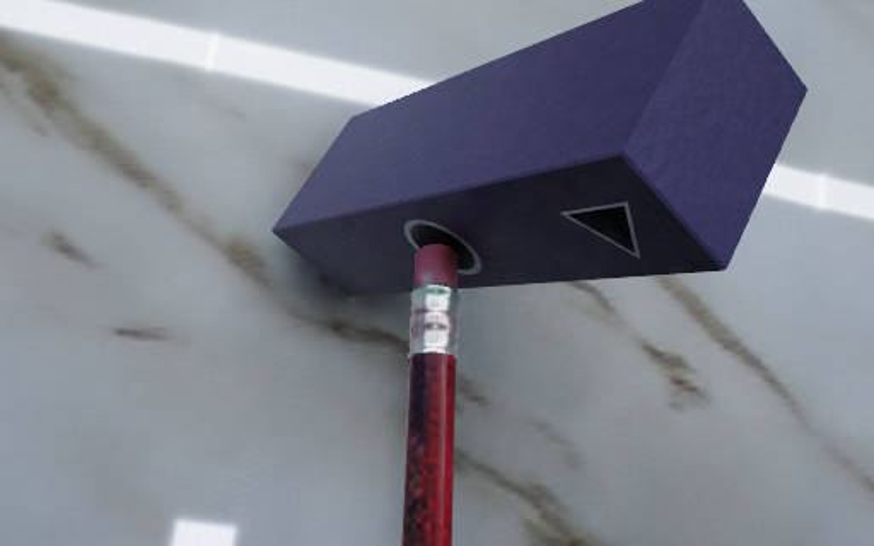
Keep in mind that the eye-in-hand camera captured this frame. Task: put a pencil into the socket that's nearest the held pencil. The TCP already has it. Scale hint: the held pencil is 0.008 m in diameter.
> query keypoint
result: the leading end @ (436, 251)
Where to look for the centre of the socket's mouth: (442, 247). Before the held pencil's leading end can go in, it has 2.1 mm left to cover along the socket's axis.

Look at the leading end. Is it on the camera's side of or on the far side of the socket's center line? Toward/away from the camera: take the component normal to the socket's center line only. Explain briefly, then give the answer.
Leading end at (436, 251), socket at (442, 247)
Gap along the axis ≈ 2.1 mm
Pushed straight in, it lands at (442, 242)
Its miss has a component of 5.0 px towards the camera
Scale that way ≈ 2.38 px/mm
Offset = 5.0 / 2.38 = 2.1 mm
Answer: camera's side
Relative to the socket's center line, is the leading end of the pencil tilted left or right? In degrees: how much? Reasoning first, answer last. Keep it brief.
Leading end at (436, 251)
30 mm back along its center line: (430, 425)
If it were straight, that would be at (345, 401)
The difference has a component of 84.9 px right
At about 6.42 px/mm, that's 84.9 / 6.42 = 13.2 mm
Its rear end leans asin(13.2 / 30) = 26° that way, so its leading end points left
Answer: left, 26°
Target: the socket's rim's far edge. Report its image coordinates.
(434, 259)
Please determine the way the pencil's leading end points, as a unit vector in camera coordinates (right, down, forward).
[0.03, -0.91, 0.42]
